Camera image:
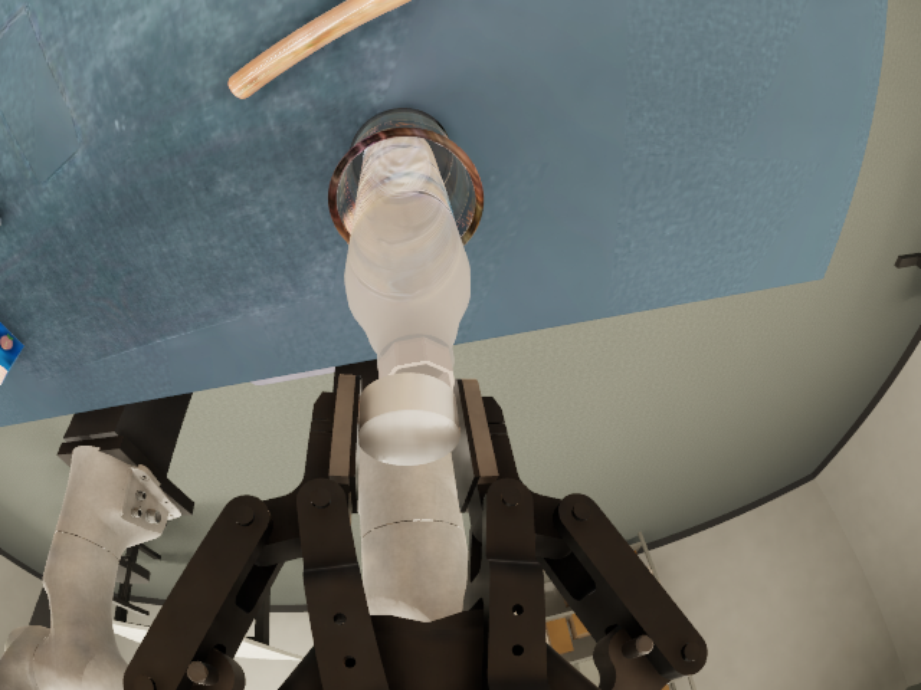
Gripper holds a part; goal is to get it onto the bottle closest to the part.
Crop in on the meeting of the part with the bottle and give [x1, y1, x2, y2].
[320, 290, 520, 490]
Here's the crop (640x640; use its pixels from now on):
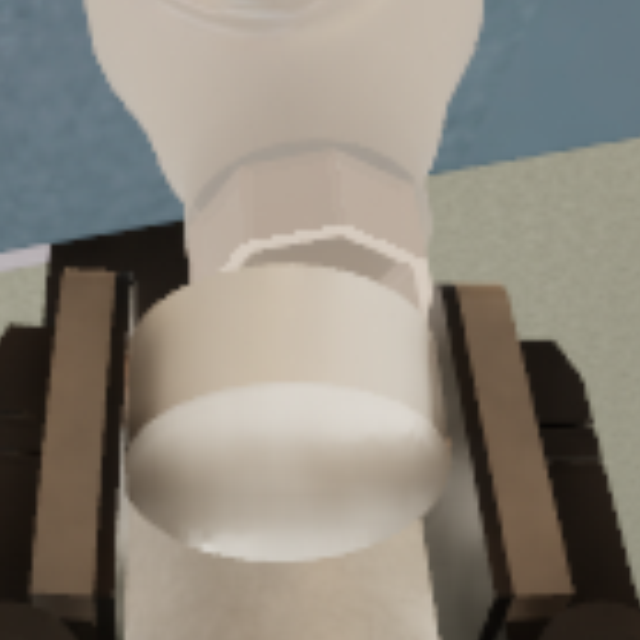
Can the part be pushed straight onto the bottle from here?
Not yet. Swing the part's back end 2° right and 3° to the near side, pivoting on its leading end. Shift the part 4 mm right and 2 mm to the near side. Then guide it straight on.
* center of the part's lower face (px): (281, 366)
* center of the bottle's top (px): (316, 315)
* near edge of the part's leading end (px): (269, 264)
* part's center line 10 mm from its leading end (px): (285, 452)
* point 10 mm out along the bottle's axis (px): (325, 393)
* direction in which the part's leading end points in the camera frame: [-0.11, -0.71, 0.70]
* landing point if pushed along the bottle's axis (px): (278, 332)
